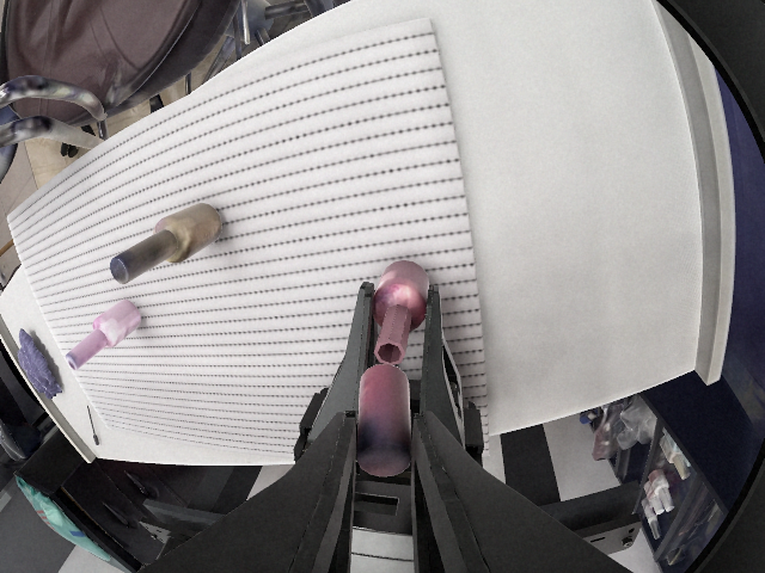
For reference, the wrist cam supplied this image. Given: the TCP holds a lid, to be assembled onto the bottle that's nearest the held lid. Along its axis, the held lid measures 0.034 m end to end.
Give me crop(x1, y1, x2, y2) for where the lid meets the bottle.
crop(240, 320, 450, 530)
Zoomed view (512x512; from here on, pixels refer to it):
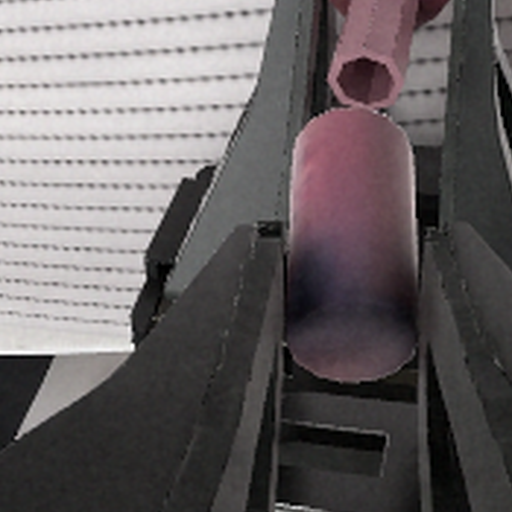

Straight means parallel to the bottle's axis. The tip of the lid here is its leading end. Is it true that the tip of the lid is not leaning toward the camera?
Yes

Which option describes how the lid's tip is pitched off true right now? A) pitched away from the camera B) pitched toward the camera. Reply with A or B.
A

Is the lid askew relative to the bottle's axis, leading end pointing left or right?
left

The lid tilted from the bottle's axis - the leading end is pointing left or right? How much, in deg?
8° left

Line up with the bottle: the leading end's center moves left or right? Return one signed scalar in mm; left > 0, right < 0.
0.4

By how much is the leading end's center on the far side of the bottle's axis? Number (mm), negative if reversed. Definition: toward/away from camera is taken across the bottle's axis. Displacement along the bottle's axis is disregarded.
-4.9

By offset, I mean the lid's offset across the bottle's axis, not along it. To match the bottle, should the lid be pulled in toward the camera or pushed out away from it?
Pushed out
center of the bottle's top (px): [365, 81]
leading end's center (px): [352, 153]
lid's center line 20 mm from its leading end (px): [352, 257]
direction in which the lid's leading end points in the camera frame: [0.01, -0.39, 0.92]
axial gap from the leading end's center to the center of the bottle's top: 23.5 mm
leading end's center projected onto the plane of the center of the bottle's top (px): [373, 57]
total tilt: 8°
